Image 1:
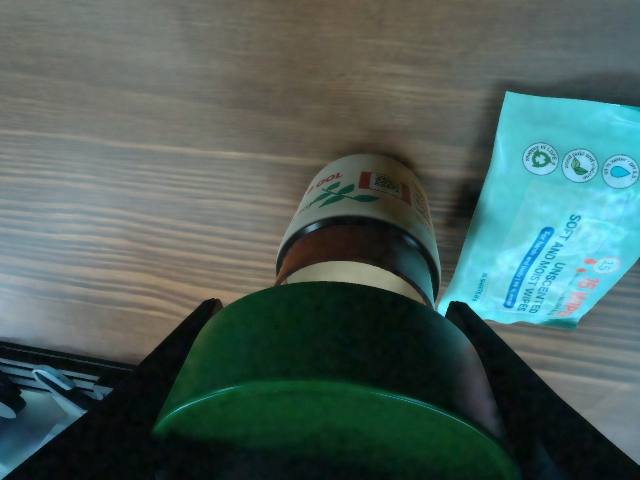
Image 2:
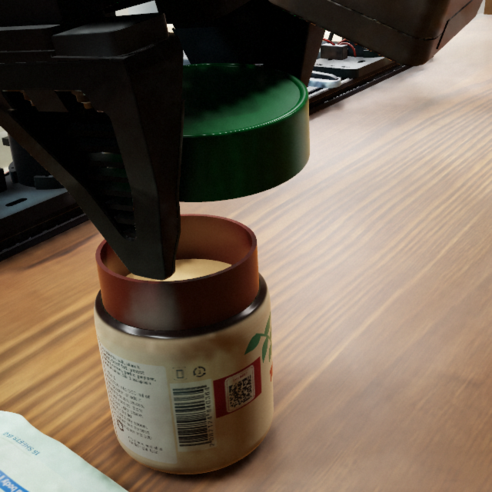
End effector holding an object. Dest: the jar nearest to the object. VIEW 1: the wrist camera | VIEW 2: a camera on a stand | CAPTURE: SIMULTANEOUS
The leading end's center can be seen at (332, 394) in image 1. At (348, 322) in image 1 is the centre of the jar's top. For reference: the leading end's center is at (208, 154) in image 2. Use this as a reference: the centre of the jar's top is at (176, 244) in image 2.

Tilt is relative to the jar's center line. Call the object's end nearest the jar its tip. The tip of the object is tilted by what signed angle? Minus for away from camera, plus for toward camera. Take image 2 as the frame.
-7°

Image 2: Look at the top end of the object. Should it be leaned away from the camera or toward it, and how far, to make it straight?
Away from the camera, 7 degrees

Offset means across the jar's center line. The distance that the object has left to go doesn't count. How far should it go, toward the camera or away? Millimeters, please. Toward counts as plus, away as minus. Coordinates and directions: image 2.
-11 mm

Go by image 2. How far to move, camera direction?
11 mm away from the camera.

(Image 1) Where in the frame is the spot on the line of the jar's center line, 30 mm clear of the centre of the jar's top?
(336, 404)

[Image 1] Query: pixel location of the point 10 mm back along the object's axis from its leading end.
(329, 438)

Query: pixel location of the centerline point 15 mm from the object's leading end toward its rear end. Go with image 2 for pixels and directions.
(204, 111)

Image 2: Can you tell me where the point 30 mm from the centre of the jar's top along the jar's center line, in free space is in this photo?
(169, 167)

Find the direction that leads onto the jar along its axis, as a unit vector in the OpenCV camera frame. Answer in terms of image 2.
[0.05, 0.90, 0.43]

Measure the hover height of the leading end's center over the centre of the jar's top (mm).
37

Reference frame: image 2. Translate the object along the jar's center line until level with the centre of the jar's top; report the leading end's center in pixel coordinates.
(215, 254)

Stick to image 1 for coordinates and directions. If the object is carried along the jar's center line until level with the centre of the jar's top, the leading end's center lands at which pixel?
(349, 286)

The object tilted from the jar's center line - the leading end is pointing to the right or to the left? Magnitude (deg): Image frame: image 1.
5° left

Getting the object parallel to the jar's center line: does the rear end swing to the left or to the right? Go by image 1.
left
